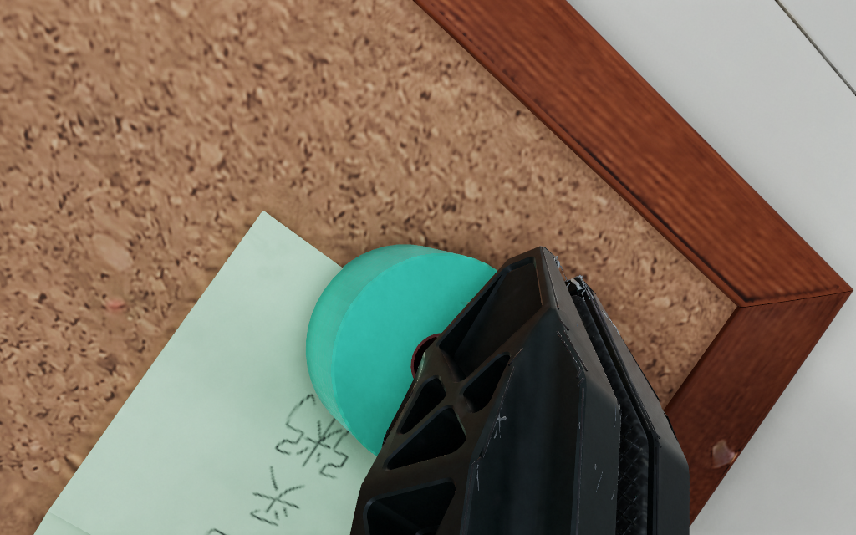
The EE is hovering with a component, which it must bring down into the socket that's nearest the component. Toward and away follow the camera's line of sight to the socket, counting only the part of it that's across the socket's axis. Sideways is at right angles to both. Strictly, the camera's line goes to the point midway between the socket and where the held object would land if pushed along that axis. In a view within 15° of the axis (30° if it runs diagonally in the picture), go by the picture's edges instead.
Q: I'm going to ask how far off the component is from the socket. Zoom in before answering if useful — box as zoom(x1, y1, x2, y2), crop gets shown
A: zoom(300, 170, 600, 470)
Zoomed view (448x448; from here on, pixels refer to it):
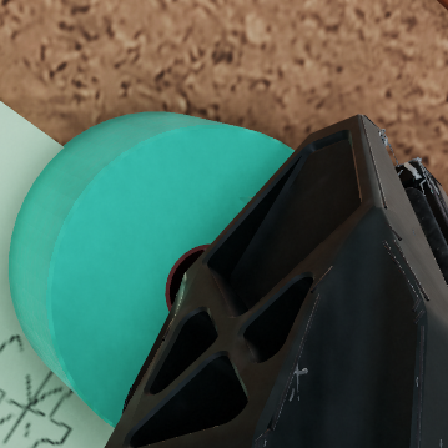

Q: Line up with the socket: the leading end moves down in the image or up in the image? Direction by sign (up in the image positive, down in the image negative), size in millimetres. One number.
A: -10

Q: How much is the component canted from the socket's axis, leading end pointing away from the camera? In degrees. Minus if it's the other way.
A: -10

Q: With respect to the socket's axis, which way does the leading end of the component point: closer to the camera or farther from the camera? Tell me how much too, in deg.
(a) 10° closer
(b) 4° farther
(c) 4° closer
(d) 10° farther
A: a

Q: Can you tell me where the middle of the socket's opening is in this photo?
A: (209, 290)

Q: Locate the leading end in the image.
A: (239, 197)

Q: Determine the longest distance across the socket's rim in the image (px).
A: 85

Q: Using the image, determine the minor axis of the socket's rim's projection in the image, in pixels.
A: 78

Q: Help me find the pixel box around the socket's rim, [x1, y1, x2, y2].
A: [169, 248, 248, 331]

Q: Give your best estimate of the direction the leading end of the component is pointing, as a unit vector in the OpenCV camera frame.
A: [-0.48, -0.15, 0.86]

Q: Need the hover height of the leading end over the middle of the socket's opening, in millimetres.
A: 3

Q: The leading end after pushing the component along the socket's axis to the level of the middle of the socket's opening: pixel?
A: (227, 193)

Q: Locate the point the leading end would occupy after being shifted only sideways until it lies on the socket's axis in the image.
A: (221, 296)

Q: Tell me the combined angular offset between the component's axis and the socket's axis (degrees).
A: 10
